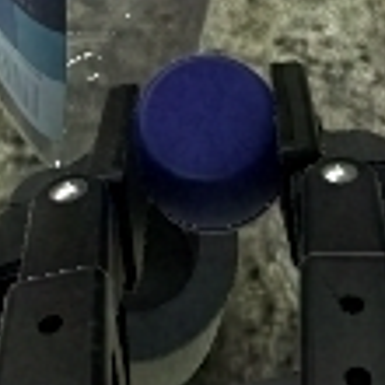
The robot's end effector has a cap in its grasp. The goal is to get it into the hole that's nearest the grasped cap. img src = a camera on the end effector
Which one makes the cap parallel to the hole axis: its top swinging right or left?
Right
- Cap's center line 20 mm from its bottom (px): [211, 117]
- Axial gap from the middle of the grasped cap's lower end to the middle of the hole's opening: 36 mm
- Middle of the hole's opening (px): [134, 238]
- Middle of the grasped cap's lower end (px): [215, 161]
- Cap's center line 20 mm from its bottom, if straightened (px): [228, 107]
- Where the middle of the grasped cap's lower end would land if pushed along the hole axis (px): [195, 238]
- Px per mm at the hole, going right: 4.1
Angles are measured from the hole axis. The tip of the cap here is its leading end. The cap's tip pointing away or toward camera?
away
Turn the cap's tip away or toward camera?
toward
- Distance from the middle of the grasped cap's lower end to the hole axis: 15 mm
